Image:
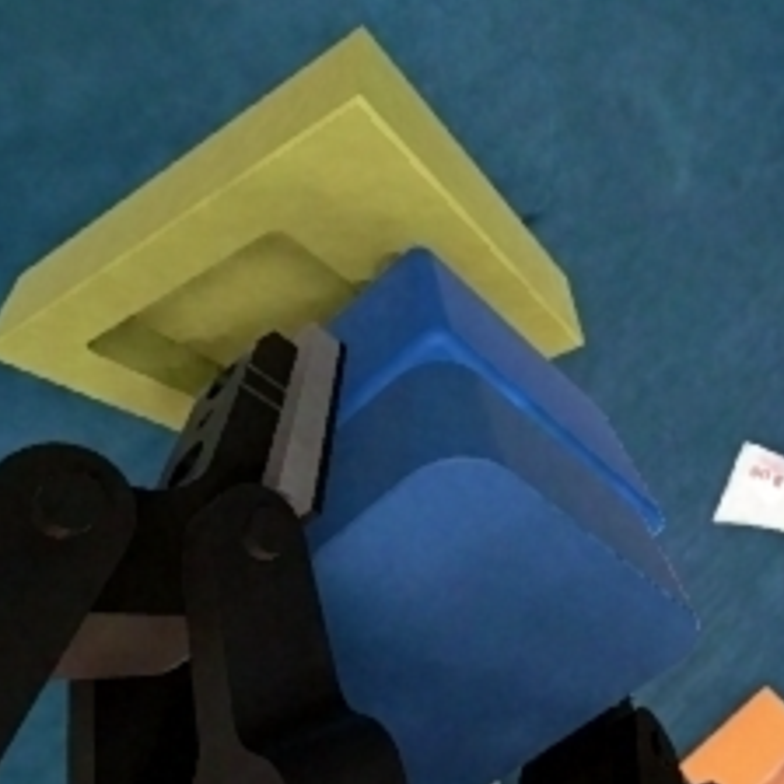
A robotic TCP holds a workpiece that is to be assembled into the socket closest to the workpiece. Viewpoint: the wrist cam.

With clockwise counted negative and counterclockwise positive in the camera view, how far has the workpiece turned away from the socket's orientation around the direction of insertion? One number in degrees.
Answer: +6.6°
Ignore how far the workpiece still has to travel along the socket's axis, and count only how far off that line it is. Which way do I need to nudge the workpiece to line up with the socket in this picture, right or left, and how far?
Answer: Left, 32.5 mm
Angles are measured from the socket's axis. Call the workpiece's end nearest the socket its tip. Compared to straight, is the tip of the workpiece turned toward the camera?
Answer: No
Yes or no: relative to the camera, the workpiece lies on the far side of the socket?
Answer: No
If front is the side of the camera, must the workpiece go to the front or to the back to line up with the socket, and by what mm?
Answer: To the back, 14.3 mm.
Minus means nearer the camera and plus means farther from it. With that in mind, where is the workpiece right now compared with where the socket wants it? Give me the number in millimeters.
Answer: -14.3 mm
